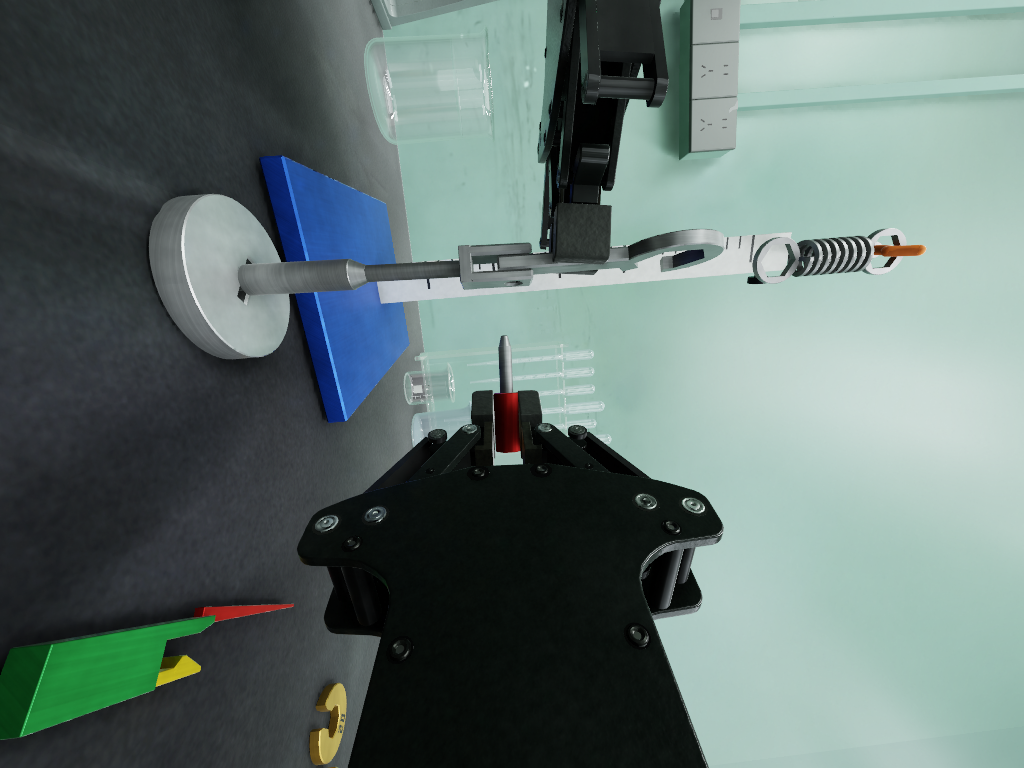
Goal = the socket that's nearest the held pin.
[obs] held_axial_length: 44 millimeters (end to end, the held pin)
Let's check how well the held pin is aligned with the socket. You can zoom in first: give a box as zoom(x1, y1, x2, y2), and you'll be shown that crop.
zoom(440, 270, 610, 440)
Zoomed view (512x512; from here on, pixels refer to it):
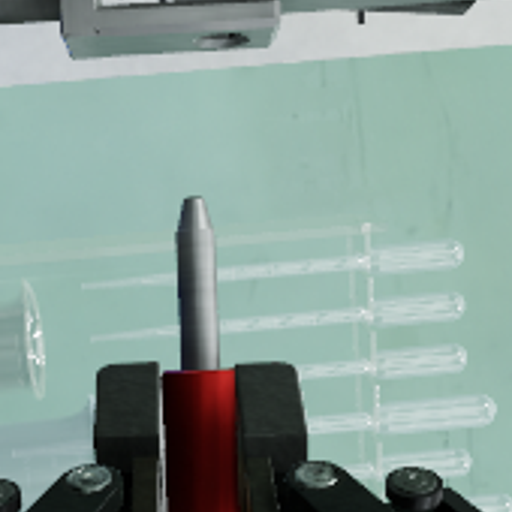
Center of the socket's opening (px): (221, 40)
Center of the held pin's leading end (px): (193, 197)
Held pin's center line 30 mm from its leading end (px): (203, 435)
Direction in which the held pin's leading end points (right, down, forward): [-0.04, -1.00, 0.00]
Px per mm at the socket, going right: 8.2
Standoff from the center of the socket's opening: 18.5 mm
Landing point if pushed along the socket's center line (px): (184, 50)
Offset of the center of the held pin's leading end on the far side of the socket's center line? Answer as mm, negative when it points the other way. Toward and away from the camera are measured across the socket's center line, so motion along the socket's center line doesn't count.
4.1
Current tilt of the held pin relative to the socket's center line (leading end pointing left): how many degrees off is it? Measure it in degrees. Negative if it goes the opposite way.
-1.1
